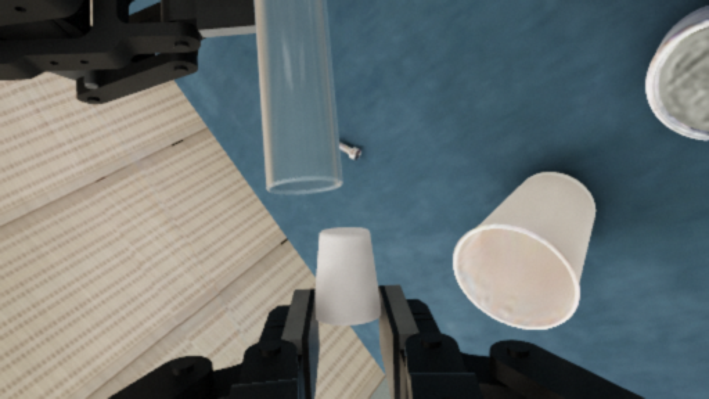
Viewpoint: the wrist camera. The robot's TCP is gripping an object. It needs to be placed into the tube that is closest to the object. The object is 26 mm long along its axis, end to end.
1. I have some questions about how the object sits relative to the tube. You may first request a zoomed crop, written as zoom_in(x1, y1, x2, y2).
zoom_in(220, 110, 430, 320)
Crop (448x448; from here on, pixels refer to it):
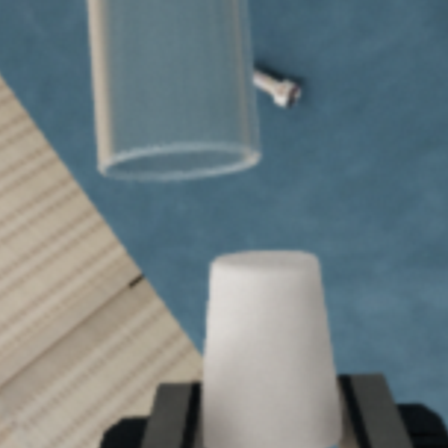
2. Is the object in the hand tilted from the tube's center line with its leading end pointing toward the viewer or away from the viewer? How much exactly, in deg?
toward, 13°
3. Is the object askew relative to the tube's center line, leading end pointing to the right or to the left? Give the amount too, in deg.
right, 3°
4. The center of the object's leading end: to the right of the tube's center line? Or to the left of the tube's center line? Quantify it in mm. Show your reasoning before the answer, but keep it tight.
Leading end at [264, 257], tube at [180, 166]
Gap along the axis ≈ 11.4 mm
Pushed straight in, it lands at [257, 178]
Its miss has a component of 75.4 px to the right
Scale that way ≈ 7.34 px/mm
Offset = 75.4 / 7.34 = 10.3 mm
Answer: right, 10.3 mm
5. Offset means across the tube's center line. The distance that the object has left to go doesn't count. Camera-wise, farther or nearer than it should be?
Farther
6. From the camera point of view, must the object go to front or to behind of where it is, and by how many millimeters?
To front, 14.6 mm
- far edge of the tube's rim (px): [184, 178]
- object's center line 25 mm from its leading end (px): [271, 429]
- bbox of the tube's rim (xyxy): [108, 152, 253, 180]
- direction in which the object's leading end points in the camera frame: [-0.03, -1.00, -0.08]
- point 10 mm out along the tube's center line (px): [187, 243]
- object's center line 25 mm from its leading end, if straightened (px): [280, 436]
